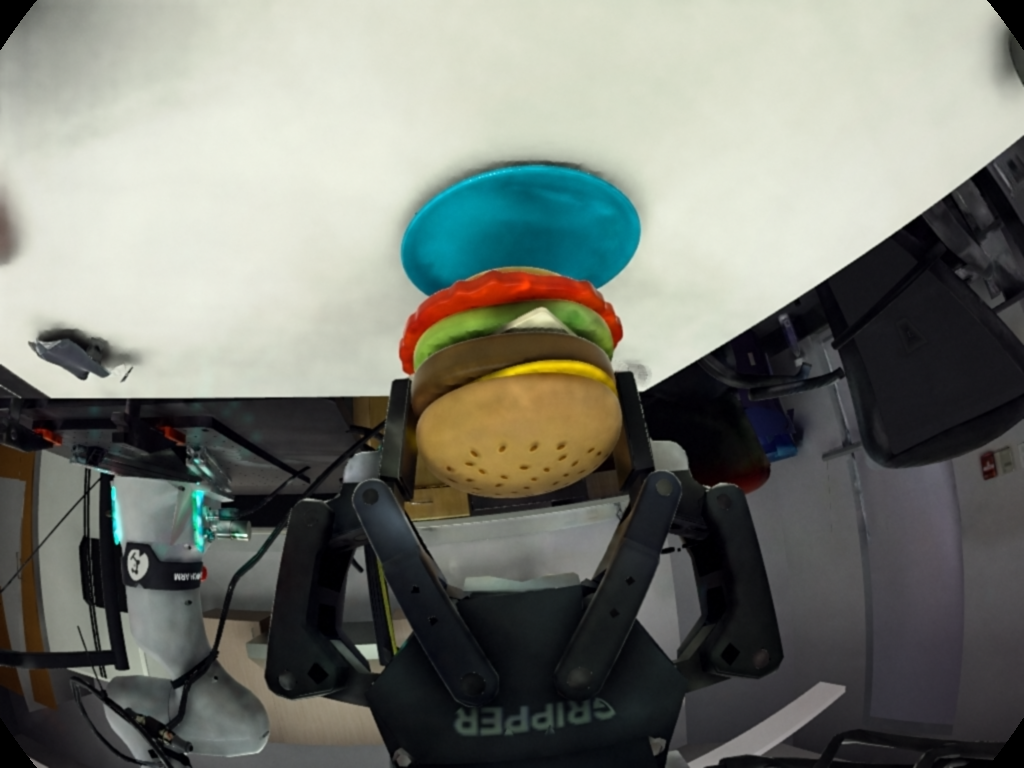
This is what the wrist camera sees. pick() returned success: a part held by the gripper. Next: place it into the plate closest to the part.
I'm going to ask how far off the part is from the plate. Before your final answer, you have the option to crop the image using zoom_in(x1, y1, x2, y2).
zoom_in(250, 60, 740, 550)
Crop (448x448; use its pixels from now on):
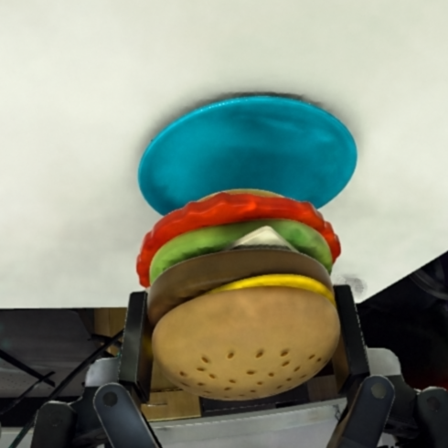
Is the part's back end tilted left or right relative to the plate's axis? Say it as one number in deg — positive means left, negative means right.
-1
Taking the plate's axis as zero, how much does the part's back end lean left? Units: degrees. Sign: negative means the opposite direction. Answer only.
-1
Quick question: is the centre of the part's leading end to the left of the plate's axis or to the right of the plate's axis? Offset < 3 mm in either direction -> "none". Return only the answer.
Left
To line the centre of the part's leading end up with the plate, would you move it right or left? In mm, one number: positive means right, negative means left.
10
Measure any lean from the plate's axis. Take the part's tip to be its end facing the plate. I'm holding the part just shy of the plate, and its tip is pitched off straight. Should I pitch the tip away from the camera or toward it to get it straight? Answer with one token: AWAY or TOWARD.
TOWARD
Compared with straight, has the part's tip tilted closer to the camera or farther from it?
Farther from the camera.
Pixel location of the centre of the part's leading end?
(235, 238)
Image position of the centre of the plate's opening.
(248, 178)
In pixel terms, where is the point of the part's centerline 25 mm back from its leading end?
(243, 289)
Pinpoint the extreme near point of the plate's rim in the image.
(239, 102)
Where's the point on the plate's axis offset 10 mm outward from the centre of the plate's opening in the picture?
(251, 196)
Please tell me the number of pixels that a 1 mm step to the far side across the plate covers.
1.3
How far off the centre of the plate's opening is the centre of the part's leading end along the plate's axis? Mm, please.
30 mm
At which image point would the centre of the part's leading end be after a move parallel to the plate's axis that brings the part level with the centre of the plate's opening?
(227, 181)
